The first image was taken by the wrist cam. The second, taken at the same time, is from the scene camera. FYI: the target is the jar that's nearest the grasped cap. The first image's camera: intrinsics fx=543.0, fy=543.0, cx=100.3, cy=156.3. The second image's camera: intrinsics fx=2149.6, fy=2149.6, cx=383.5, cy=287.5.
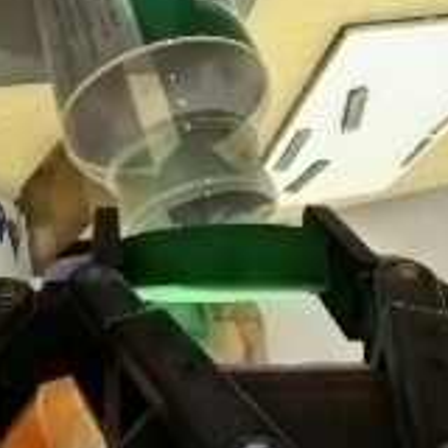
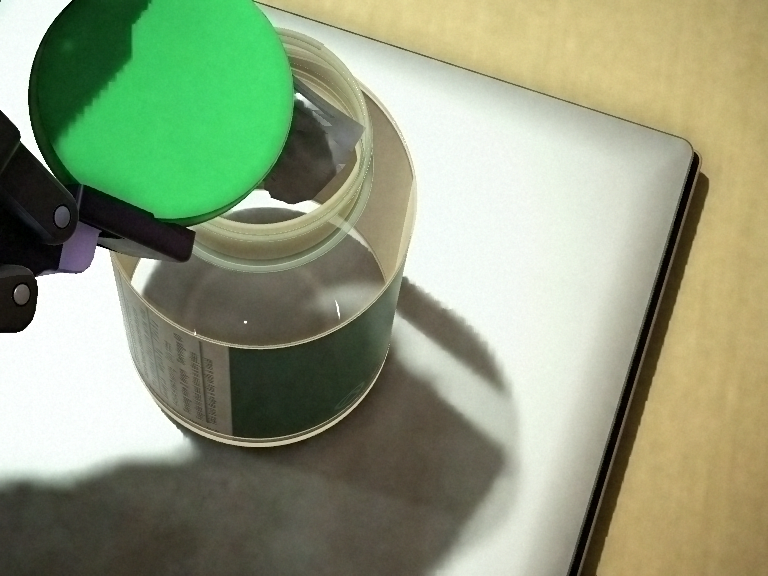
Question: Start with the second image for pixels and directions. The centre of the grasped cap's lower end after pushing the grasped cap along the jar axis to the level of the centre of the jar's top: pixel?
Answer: [161, 124]
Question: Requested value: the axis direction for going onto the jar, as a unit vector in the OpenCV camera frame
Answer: [-0.06, 0.30, 0.95]
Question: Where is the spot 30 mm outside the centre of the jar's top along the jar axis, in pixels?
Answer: [259, 75]
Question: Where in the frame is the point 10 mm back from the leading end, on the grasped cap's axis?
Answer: [165, 93]
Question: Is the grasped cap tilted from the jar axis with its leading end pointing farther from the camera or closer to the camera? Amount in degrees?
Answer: 14° farther
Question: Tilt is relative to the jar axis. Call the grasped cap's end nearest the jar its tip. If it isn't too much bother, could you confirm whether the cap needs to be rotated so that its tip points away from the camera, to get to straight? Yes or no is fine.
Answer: No
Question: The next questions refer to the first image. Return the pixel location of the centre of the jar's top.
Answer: [203, 227]
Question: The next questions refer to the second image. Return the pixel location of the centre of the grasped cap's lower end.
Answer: [159, 100]
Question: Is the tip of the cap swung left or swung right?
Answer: It's swung left.
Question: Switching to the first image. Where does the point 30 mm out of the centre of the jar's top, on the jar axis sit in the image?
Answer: [233, 315]
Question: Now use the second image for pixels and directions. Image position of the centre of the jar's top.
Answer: [259, 125]
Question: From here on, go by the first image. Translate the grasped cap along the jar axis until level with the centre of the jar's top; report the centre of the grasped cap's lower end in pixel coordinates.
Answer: [200, 200]
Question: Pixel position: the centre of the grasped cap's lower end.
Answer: [216, 244]
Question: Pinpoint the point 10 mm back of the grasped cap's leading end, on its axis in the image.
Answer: [218, 280]
